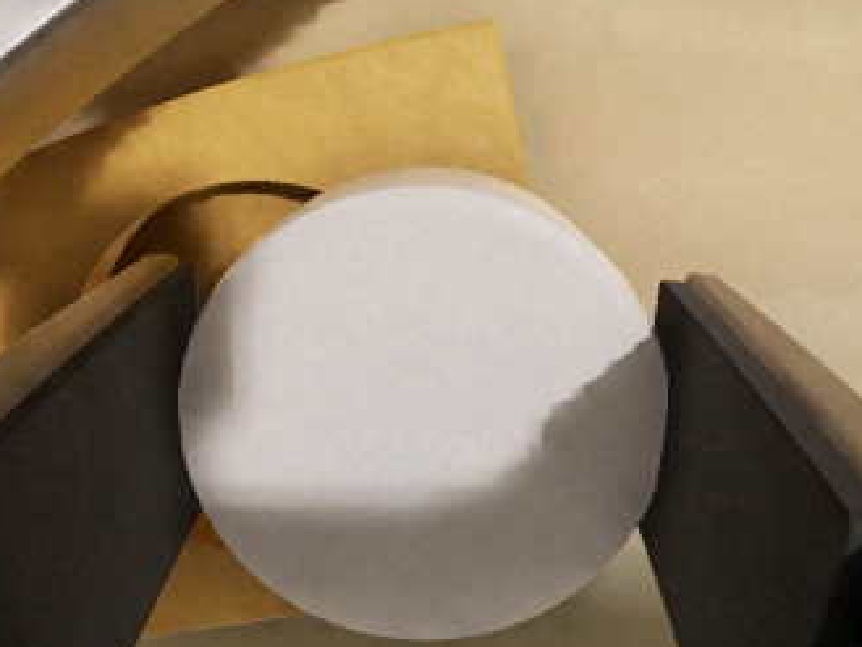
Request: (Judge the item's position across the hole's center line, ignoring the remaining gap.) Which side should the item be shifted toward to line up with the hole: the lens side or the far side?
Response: the far side
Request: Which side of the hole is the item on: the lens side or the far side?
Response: the lens side
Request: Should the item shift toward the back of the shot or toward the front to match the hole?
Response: Toward the back
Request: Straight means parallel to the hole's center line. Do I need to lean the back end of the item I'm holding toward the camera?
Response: No.
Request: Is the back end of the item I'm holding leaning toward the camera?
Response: Yes.
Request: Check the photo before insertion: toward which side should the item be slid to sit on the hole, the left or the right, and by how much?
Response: The left, 20.0 mm
